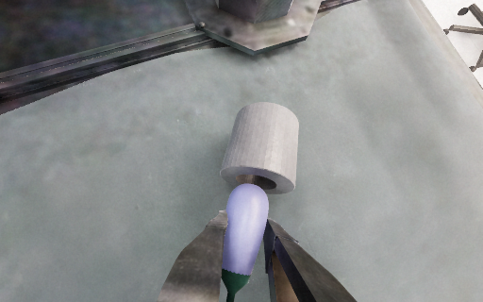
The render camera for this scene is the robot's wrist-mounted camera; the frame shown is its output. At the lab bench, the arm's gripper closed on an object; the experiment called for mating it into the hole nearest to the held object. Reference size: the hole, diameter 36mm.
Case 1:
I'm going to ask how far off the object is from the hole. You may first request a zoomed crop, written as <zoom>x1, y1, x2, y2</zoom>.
<zoom>180, 122, 360, 302</zoom>
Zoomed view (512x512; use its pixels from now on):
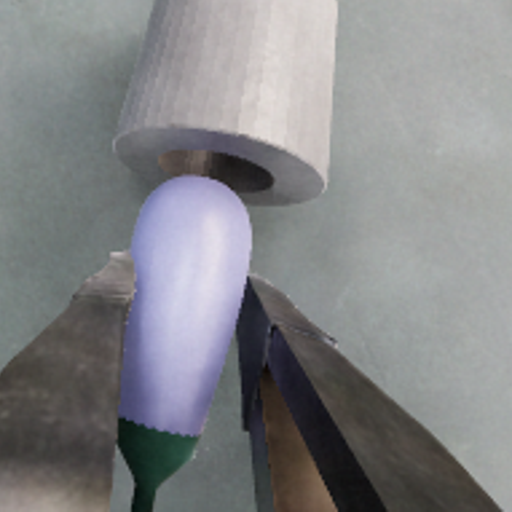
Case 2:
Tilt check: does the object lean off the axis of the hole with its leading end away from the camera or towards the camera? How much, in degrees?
away, 1°
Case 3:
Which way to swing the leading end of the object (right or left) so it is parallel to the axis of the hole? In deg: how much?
0°
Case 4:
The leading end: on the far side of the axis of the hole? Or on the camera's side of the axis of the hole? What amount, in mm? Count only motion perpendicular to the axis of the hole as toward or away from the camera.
Hard to tell from this view: somewhere between 2.0 mm to the camera's side and 10.0 mm to the far side. A closer look or another angle would help.
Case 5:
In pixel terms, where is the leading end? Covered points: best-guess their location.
[202, 179]
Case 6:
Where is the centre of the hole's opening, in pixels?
[215, 172]
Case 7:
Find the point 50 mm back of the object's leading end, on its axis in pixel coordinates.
[169, 364]
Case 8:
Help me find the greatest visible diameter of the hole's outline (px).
119 px
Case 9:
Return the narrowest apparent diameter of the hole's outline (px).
37 px
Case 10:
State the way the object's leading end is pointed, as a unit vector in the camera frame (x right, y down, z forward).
[0.20, -0.86, 0.47]
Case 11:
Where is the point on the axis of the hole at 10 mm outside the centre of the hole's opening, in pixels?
[209, 204]
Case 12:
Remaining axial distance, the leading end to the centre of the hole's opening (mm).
2.3 mm
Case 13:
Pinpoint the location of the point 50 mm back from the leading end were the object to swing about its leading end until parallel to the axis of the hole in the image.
[168, 364]
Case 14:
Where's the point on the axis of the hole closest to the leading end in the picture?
[213, 179]
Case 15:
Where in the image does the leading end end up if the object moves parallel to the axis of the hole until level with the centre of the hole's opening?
[204, 172]
